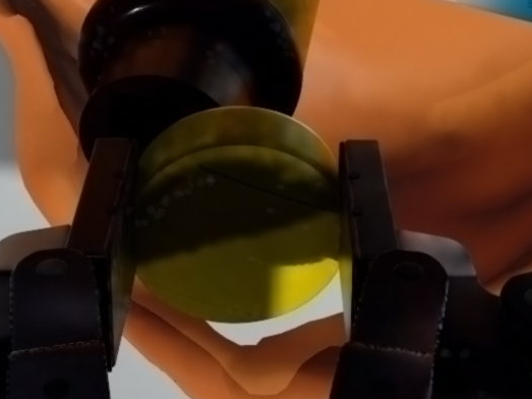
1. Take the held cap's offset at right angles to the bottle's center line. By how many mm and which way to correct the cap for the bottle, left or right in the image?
17.2 mm left
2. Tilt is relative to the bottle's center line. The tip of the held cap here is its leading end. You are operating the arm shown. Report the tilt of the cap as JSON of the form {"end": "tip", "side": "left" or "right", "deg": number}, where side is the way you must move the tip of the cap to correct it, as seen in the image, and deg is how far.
{"end": "tip", "side": "right", "deg": 11}
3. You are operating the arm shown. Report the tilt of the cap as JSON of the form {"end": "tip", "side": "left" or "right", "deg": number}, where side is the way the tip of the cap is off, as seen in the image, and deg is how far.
{"end": "tip", "side": "left", "deg": 11}
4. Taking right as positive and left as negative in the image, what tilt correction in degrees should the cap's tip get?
11°
